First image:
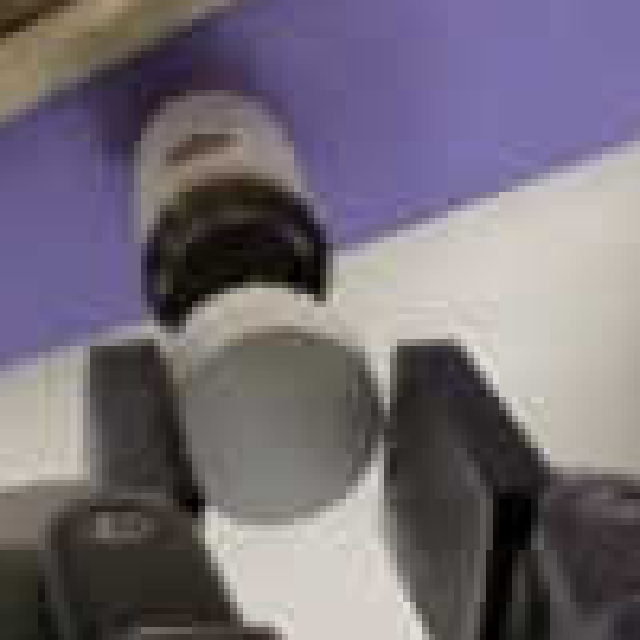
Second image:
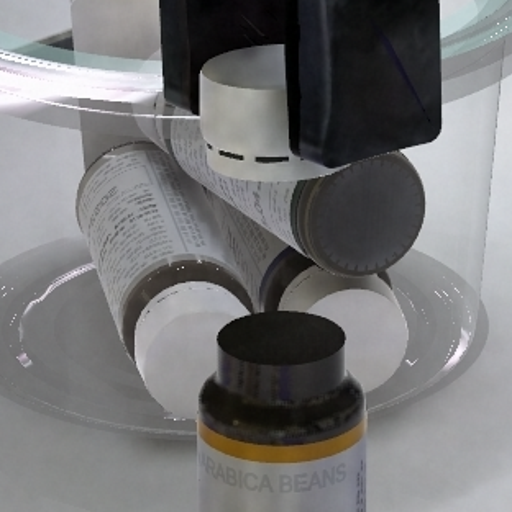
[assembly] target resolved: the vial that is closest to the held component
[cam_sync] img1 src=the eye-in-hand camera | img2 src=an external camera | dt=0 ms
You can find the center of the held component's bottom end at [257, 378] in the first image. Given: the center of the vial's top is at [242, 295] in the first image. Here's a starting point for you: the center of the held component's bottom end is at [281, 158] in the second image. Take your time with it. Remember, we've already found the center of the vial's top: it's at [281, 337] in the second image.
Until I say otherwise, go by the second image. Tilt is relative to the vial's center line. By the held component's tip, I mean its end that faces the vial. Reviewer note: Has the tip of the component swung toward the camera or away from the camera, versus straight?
The tip has swung 4° toward the camera.
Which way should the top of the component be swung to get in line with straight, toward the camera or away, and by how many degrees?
Toward the camera, 4°
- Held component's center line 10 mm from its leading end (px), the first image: [273, 416]
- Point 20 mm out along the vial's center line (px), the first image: [255, 354]
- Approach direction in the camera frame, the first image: [0.10, -0.26, 0.96]
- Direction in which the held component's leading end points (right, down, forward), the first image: [0.02, -0.27, 0.96]
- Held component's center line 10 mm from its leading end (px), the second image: [278, 89]
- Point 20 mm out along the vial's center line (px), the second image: [281, 207]
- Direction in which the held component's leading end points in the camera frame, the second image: [0.03, 0.95, 0.32]
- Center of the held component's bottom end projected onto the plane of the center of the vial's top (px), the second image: [281, 338]
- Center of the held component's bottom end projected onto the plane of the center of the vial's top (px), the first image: [239, 294]
